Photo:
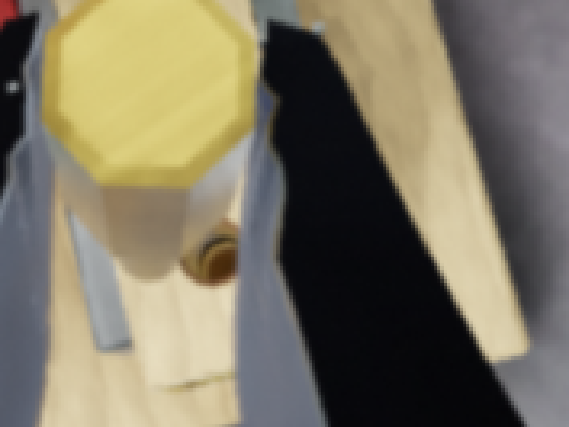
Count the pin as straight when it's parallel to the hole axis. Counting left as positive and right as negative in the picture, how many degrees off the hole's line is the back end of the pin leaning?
-5°
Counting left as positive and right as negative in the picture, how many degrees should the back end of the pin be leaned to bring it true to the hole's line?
5°
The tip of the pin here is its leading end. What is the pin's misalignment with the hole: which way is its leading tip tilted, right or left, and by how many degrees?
Left, 5 degrees
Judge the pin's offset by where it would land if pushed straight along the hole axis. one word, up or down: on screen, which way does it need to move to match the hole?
up
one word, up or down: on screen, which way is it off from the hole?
down
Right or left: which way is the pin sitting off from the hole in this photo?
left
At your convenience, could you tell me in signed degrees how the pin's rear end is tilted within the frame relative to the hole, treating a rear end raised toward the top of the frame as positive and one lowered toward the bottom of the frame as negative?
+3°
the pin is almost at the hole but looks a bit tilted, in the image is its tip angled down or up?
its tip is angled down.
